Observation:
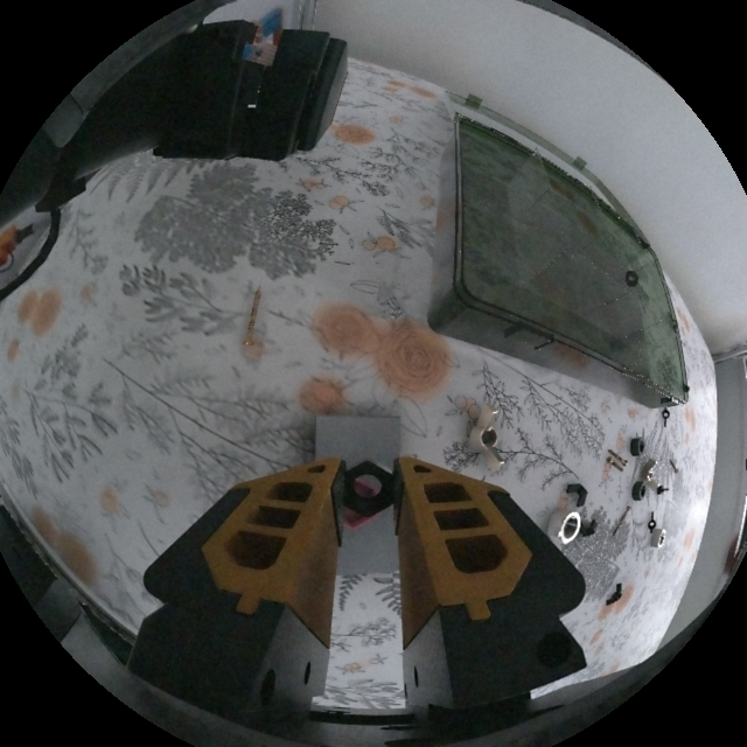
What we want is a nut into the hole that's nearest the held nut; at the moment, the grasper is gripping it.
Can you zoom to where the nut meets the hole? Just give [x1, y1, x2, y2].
[280, 370, 460, 550]
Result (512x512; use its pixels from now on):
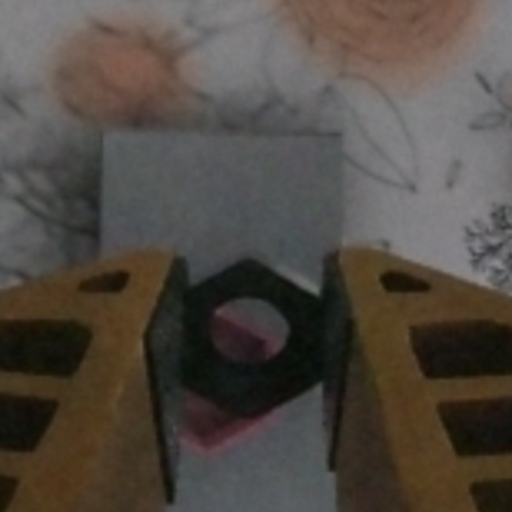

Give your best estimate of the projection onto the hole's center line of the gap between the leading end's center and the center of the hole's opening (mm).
33 mm

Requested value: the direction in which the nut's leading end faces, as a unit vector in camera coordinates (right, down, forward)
[0.00, 0.17, 0.98]

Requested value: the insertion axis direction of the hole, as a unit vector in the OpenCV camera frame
[-0.20, 0.22, 0.95]

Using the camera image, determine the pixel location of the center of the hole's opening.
(208, 381)

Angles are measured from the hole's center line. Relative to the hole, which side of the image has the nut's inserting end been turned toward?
Right

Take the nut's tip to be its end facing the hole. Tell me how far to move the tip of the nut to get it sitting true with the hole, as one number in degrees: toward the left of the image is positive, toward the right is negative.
12°

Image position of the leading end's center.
(249, 323)

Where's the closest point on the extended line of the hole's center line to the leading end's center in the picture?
(243, 438)

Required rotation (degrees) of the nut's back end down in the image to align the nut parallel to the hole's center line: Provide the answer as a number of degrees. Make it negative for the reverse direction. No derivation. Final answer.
-3

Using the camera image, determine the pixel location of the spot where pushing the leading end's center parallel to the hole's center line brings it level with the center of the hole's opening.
(212, 292)

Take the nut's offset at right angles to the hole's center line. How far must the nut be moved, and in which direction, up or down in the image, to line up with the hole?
15 mm down
